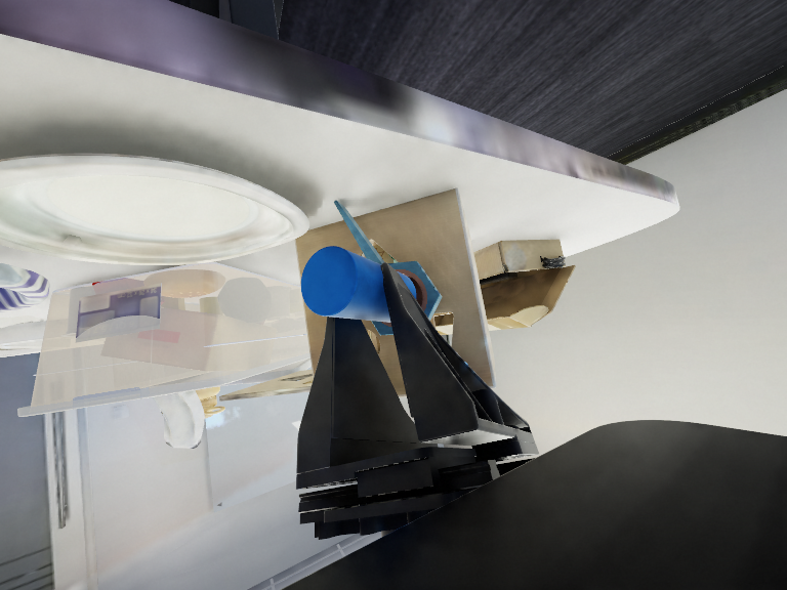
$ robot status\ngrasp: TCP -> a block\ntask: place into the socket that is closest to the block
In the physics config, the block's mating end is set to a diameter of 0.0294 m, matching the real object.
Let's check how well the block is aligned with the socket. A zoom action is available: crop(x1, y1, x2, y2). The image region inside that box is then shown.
crop(280, 210, 450, 380)
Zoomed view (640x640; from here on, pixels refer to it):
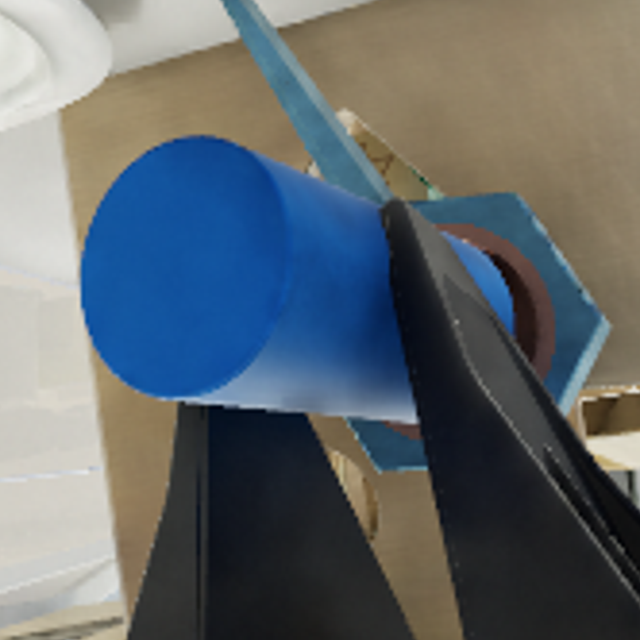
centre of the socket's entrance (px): (444, 332)
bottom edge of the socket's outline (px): (444, 426)
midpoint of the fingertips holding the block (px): (321, 265)
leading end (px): (427, 328)
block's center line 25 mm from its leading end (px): (344, 307)
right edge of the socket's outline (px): (538, 331)
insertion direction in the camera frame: [0.24, 0.06, 0.97]
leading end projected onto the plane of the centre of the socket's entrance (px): (444, 332)
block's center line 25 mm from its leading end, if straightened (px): (383, 319)

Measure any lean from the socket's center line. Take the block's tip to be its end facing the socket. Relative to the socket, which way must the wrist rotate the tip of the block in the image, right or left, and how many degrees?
Left, 13 degrees

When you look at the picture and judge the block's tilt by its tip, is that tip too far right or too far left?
The tip is too far right.
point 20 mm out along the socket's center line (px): (414, 325)

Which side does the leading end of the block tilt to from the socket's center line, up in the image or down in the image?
down

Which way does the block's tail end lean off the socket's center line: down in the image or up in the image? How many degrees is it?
4° up

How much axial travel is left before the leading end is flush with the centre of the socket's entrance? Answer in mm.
Hard to tell when looking along the axis: roughly 7 to 27 mm. A side view would settle it.
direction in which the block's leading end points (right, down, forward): [0.45, 0.12, 0.88]
